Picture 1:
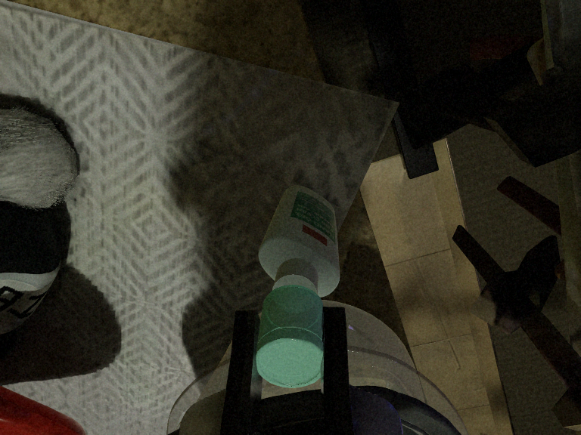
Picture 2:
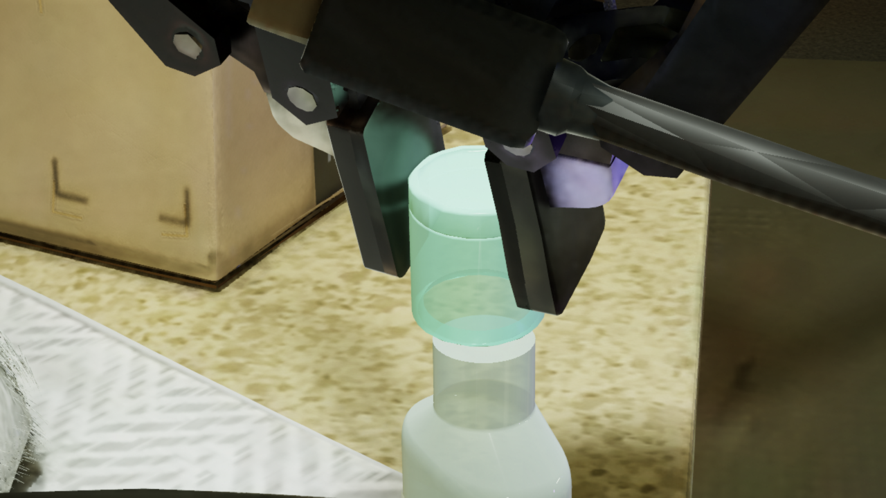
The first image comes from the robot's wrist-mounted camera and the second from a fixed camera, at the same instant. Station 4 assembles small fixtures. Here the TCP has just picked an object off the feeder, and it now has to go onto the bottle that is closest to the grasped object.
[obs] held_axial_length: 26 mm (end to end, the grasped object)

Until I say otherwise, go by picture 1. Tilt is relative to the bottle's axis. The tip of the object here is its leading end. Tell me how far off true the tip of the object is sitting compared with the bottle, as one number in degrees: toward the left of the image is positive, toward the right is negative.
4°
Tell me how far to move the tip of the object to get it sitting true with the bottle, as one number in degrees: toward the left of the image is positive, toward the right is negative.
-4°
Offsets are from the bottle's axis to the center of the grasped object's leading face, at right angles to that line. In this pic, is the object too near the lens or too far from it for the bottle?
Too far
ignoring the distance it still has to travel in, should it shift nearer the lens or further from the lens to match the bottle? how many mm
nearer the lens, 1.8 mm
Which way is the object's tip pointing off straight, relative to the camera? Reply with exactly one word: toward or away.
toward
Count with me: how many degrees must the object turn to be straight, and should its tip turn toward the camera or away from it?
6 degrees, away from the camera.
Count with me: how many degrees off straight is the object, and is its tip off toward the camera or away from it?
6 degrees, toward the camera.
